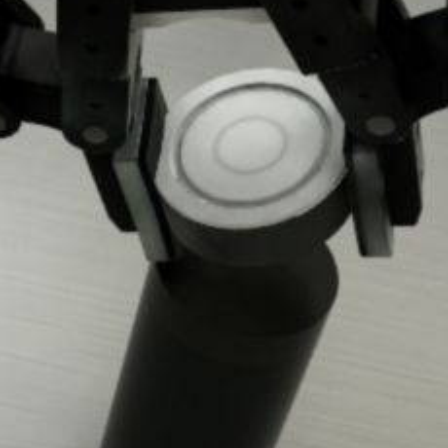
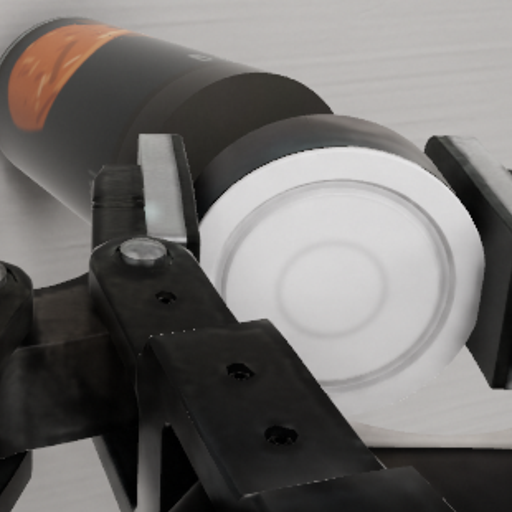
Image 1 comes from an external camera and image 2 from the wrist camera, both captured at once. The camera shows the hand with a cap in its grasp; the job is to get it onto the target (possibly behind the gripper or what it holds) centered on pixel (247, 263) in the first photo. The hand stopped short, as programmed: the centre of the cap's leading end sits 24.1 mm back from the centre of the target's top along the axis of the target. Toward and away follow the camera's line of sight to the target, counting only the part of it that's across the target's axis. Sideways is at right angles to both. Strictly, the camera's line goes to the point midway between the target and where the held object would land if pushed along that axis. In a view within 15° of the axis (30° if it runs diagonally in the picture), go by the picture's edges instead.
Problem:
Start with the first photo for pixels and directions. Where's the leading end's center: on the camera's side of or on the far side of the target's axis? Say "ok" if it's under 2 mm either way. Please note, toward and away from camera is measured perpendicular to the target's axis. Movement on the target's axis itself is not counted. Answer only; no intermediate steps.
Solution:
ok
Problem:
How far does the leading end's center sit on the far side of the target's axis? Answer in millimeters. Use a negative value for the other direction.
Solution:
-1.4
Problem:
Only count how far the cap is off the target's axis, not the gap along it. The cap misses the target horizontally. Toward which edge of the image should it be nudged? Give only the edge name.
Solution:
right
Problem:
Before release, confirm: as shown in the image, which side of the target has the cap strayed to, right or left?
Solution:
Left
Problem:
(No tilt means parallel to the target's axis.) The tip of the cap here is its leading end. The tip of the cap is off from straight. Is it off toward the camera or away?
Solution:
away
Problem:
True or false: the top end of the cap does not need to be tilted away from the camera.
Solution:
False
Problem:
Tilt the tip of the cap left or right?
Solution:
Left
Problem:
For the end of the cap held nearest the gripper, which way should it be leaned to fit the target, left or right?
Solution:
right
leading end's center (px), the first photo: (261, 185)
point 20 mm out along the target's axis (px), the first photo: (269, 199)
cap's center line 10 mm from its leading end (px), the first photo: (253, 153)
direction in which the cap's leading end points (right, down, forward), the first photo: [0.16, 0.61, 0.77]
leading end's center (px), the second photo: (314, 246)
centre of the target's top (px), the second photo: (247, 193)
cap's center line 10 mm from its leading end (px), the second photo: (327, 280)
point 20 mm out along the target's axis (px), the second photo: (314, 229)
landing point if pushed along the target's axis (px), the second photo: (234, 201)
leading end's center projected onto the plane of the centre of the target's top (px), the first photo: (235, 264)
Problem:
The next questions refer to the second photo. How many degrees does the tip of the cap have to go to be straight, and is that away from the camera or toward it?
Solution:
15°, toward the camera
